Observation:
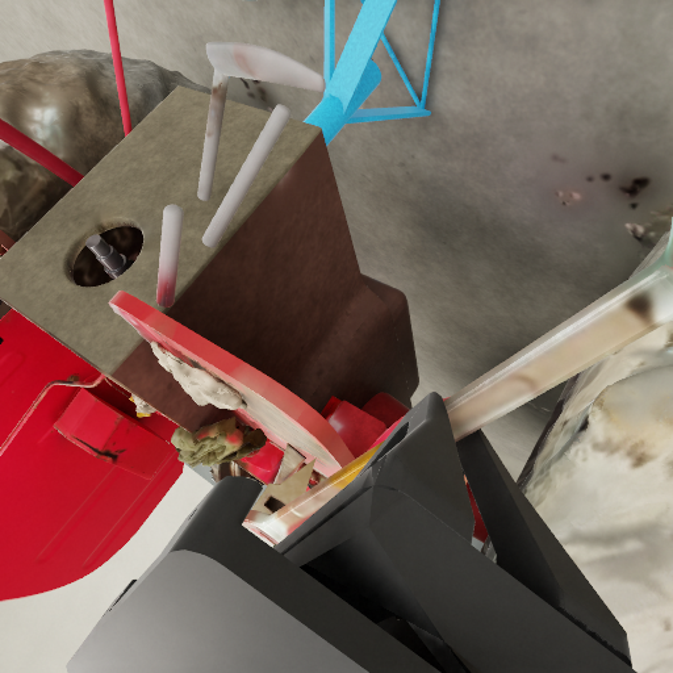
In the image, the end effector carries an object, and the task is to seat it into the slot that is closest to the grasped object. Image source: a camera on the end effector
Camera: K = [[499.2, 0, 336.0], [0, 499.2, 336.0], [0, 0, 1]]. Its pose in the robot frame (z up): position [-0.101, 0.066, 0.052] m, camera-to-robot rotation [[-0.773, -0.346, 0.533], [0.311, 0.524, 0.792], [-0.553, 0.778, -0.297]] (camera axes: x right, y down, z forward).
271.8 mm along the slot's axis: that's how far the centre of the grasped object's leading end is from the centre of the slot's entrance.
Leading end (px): (257, 539)
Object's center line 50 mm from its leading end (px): (289, 519)
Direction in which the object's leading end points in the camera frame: [-0.45, 0.50, 0.74]
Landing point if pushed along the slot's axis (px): (276, 521)
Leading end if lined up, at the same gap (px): (266, 519)
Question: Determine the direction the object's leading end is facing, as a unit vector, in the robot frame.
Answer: [0.57, 0.71, 0.42]
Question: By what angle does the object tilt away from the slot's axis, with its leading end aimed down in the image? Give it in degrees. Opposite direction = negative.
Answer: 14
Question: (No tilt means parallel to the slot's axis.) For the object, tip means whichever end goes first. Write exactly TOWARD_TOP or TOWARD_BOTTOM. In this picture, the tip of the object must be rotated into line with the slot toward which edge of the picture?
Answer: TOWARD_TOP
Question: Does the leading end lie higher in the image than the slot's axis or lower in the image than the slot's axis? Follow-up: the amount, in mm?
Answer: Lower, 11.0 mm
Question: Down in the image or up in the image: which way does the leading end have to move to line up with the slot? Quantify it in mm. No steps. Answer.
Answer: Up, 11.0 mm
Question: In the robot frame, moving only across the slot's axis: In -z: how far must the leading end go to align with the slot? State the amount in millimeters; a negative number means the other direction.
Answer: 12.0
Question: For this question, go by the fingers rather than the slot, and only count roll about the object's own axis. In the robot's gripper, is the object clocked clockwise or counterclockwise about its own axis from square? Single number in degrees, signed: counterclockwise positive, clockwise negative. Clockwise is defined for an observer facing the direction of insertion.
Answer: -1
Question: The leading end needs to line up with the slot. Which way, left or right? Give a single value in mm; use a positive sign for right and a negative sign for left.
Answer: 5.1
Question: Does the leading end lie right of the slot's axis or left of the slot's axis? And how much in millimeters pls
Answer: Left, 5.1 mm
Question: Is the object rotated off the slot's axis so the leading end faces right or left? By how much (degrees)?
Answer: Left, 23°
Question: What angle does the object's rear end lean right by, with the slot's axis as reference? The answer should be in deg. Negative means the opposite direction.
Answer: 23
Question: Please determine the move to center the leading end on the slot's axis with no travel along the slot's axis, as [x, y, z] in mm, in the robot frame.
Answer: [1.7, -0.9, -12.0]
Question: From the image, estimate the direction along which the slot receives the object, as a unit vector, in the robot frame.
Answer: [0.45, 0.89, 0.00]
